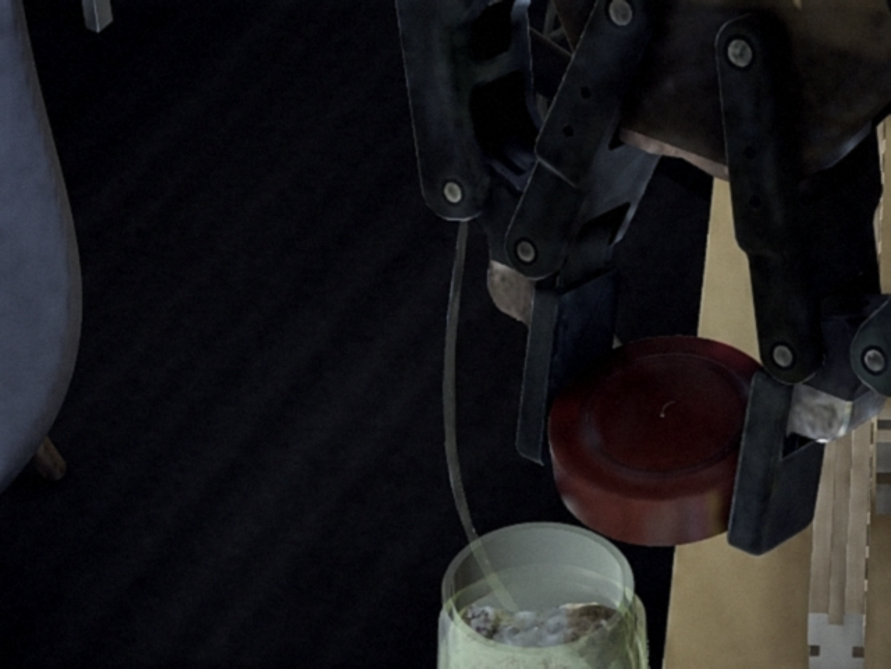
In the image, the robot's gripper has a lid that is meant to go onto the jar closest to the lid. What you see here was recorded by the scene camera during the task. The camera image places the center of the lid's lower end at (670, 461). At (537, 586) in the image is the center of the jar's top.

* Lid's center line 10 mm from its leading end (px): (666, 424)
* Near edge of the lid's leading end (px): (676, 547)
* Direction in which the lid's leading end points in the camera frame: [0.12, 0.72, 0.68]
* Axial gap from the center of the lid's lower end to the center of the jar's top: 34 mm
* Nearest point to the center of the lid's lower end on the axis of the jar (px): (529, 458)
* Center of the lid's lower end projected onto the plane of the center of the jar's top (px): (674, 590)
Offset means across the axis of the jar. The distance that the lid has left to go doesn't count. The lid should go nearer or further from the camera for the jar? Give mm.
Further, 3 mm.
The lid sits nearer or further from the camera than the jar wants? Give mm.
Nearer, 3 mm.
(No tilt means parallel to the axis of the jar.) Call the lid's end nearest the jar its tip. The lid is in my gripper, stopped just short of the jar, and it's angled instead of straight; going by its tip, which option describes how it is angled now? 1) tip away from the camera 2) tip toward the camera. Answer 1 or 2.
1
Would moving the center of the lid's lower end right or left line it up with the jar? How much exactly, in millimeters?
27 mm left
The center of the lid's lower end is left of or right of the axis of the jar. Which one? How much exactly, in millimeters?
27 mm right
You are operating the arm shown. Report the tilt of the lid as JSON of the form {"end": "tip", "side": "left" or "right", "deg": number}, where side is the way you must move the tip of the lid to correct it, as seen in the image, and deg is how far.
{"end": "tip", "side": "left", "deg": 3}
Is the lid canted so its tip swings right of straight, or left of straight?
Right
